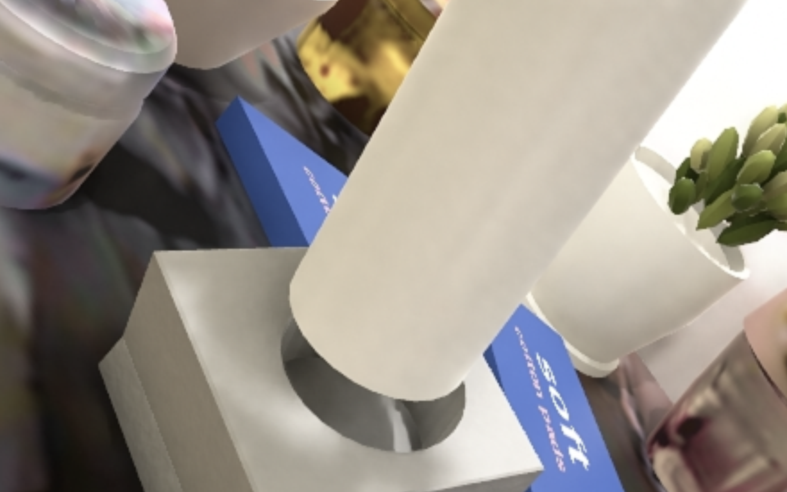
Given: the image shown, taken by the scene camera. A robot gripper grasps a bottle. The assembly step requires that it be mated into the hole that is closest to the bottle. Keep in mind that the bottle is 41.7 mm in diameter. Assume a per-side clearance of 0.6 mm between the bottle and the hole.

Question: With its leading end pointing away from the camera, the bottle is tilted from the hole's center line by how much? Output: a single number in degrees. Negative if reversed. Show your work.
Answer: If it were straight, the bottle would be seen about 47° from end-on
It's seen about 54° from end-on
Its rear end leans 54 - 47 = 7° farther from the camera, so its leading end points closer to the camera
So: -7
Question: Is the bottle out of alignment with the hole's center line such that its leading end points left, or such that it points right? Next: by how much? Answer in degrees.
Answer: Left, 1°
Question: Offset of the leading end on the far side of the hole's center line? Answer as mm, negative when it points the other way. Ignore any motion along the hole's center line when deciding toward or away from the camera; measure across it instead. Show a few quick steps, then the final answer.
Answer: Leading end at (381, 324), hole at (376, 369)
Gap along the axis ≈ 9.0 mm
Pushed straight in, it lands at (365, 350)
Its miss has a component of 9.8 px farther from the camera
Scale that way ≈ 3.21 px/mm
Offset = 9.8 / 3.21 = 3.1 mm
So: 3.1
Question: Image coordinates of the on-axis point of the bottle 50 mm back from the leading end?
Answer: (499, 143)
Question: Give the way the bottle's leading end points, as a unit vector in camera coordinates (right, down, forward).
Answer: [-0.49, 0.62, 0.61]
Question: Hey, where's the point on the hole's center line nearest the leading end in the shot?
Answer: (392, 343)
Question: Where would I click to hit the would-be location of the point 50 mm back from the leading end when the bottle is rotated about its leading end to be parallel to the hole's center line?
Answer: (486, 152)
